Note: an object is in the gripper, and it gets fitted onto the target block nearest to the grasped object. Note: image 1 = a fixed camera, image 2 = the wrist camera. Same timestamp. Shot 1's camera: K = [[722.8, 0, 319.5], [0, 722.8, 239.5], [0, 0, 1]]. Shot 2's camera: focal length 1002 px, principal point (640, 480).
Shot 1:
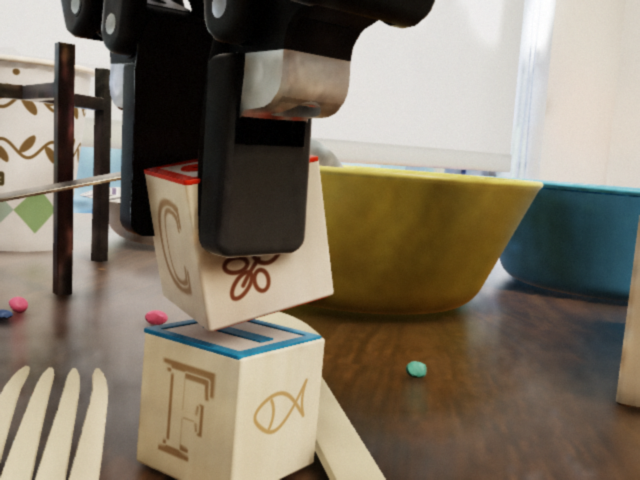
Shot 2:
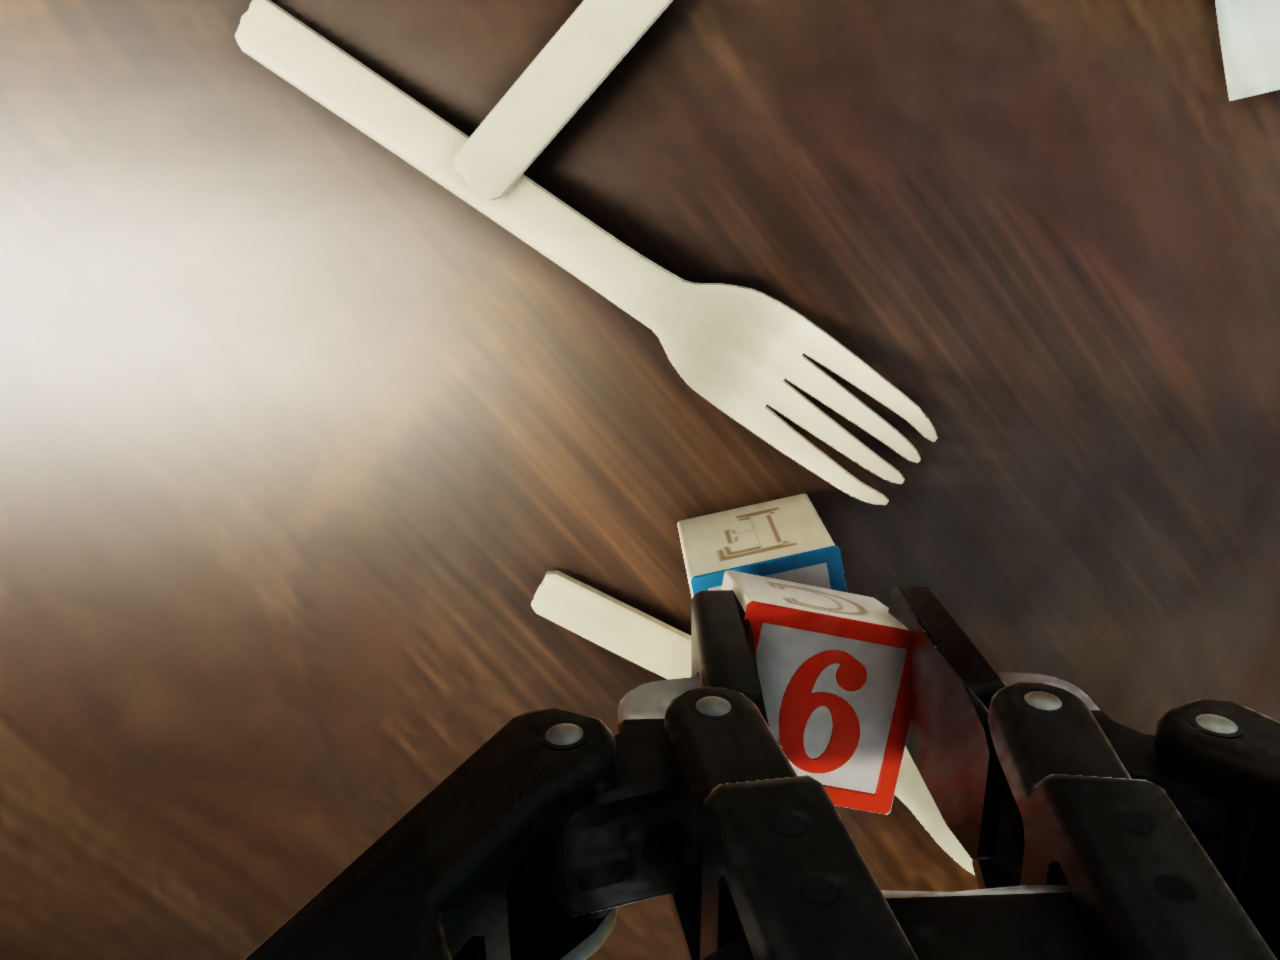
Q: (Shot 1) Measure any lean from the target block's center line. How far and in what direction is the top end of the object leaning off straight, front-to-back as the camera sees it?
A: 8° toward the camera

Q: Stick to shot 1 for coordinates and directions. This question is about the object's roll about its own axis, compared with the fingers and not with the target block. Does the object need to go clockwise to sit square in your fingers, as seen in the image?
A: No

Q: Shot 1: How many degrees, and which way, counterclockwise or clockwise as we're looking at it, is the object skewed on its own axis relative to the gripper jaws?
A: 11 degrees clockwise

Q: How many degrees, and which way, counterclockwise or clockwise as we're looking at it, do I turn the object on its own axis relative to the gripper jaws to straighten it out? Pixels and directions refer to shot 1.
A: 11 degrees counterclockwise

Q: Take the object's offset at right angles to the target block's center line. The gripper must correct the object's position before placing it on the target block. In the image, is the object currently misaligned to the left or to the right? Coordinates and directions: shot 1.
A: To the right

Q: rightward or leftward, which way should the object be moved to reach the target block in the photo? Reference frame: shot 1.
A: leftward

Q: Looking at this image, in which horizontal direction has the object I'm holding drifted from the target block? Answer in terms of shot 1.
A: To the right.

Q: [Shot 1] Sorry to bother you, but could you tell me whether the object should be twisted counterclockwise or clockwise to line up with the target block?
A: Counterclockwise

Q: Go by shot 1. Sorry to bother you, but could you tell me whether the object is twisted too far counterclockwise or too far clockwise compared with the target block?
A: Clockwise

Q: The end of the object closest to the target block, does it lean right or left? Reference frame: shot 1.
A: It leans right.

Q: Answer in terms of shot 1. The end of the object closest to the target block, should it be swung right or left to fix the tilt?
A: It should be swung left.

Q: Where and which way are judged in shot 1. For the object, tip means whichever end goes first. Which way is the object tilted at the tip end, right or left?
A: Right

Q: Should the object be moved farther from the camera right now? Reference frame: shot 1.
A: No

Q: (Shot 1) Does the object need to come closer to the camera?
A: Yes.

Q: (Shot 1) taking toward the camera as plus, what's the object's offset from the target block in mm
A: -2.0 mm
